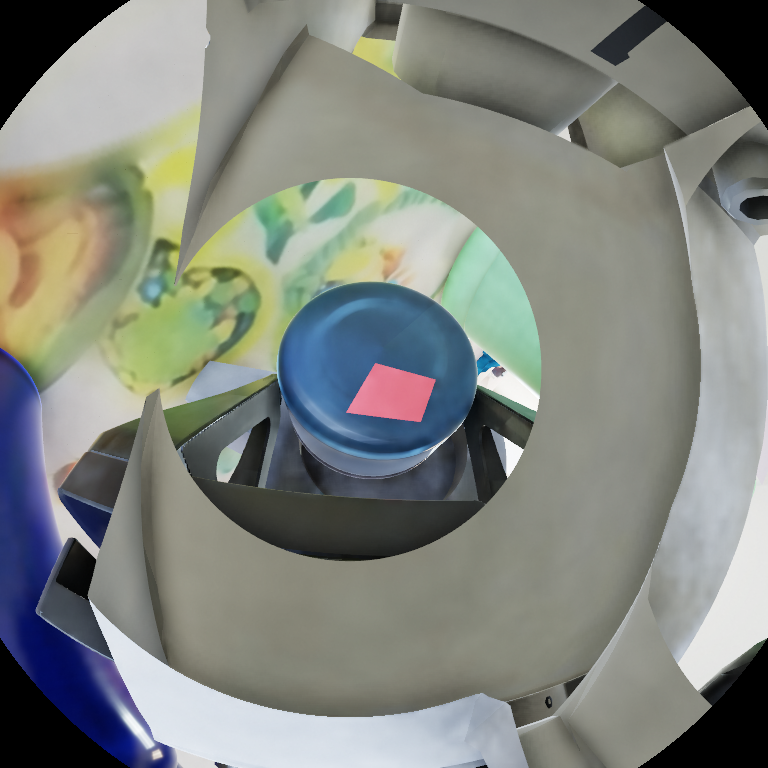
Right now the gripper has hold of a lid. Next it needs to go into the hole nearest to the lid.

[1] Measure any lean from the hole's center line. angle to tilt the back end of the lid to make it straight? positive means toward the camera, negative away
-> -8°

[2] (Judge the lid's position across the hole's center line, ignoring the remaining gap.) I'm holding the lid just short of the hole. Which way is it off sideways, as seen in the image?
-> Left.

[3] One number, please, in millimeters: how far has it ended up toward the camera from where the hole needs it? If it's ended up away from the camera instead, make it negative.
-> -11.5 mm
